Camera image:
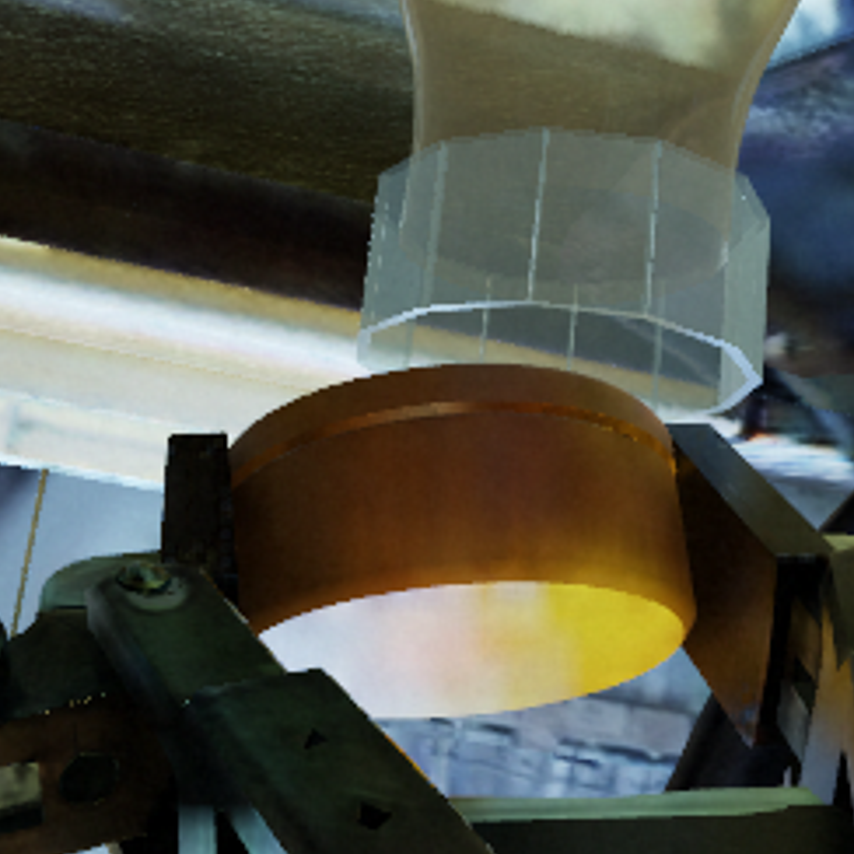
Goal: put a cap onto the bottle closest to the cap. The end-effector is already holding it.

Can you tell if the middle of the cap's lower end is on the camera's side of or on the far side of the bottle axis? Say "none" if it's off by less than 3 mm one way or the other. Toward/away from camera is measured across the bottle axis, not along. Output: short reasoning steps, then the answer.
Leading end at (438, 469), bottle at (549, 371)
Gap along the axis ≈ 13.3 mm
Pushed straight on, it lands at (449, 364)
Its miss has a component of 2.4 px away from the camera
Scale that way ≈ 2.45 px/mm
Offset = 2.4 / 2.45 = 1.0 mm
=> none

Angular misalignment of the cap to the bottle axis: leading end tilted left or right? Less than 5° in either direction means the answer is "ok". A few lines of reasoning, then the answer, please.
Leading end at (438, 469)
20 mm back along its center line: (454, 628)
If it were straight, that would be at (419, 635)
The difference has a component of 35.0 px right
At about 8.8 px/mm, that's 35.0 / 8.8 = 4.0 mm
Its rear end leans asin(4.0 / 20) = 12° that way, so its leading end points left
=> Left

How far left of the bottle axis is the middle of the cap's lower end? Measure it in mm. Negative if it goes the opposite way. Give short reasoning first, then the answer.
Leading end at (438, 469), bottle at (549, 371)
Gap along the axis ≈ 13.3 mm
Pushed straight on, it lands at (449, 364)
Its miss has a component of 99.8 px left
Scale that way ≈ 8.34 px/mm
Offset = 99.8 / 8.34 = 12.0 mm
=> 12.0

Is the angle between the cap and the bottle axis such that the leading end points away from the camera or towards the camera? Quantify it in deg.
Away, 13°
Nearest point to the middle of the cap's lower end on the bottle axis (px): (539, 478)
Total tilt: 17°
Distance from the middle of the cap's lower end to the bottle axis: 12.0 mm
